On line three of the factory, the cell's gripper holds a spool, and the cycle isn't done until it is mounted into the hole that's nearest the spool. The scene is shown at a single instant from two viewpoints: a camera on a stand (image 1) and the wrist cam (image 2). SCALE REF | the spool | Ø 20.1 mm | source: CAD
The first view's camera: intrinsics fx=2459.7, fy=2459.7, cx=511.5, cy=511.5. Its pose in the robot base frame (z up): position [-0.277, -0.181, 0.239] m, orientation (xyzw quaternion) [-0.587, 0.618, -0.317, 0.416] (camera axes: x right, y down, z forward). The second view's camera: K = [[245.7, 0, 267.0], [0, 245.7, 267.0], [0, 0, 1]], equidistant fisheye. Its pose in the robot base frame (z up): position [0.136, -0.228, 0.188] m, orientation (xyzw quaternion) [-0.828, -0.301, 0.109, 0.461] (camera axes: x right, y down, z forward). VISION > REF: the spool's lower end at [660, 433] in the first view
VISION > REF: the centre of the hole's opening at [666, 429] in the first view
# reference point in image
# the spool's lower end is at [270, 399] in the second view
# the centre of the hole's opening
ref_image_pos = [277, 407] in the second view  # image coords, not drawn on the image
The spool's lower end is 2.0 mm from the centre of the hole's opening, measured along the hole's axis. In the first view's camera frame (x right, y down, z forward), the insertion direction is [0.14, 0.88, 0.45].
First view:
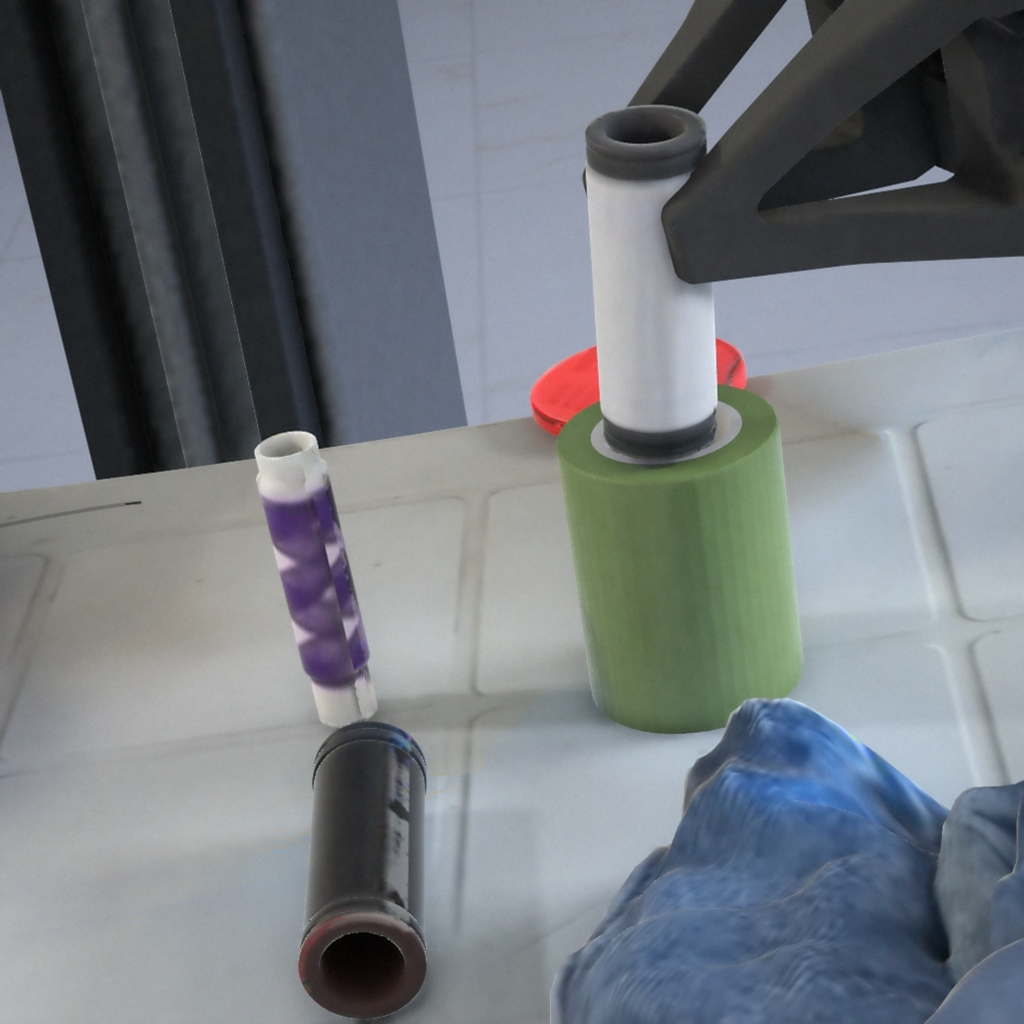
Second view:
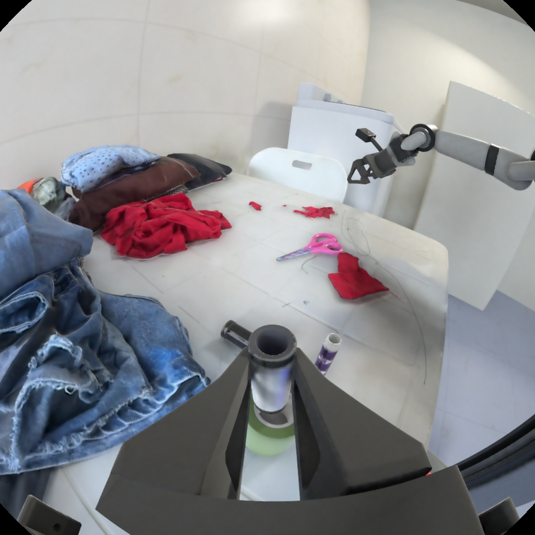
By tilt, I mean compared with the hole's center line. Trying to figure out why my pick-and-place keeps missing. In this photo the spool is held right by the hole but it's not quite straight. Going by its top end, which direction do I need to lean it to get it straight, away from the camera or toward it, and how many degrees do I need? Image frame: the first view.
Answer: Away from the camera, 4°

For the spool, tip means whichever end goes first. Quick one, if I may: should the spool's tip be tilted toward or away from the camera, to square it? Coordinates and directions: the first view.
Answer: Toward

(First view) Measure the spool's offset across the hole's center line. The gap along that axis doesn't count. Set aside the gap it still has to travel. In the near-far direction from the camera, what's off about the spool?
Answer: It's too near the camera.

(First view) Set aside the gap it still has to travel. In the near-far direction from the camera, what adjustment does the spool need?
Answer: Move it farther from the camera.

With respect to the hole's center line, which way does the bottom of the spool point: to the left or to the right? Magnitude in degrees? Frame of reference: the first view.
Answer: Left, 4°

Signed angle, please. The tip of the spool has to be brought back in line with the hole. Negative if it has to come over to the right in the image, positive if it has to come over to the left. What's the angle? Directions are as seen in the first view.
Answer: -4°
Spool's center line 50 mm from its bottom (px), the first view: [647, 166]
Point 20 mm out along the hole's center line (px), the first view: [653, 325]
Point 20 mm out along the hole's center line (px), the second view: [281, 392]
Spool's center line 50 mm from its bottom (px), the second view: [272, 351]
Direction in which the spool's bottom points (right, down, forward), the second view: [0.00, 0.82, 0.57]
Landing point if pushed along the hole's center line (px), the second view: [270, 401]
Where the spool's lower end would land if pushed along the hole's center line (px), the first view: [661, 443]
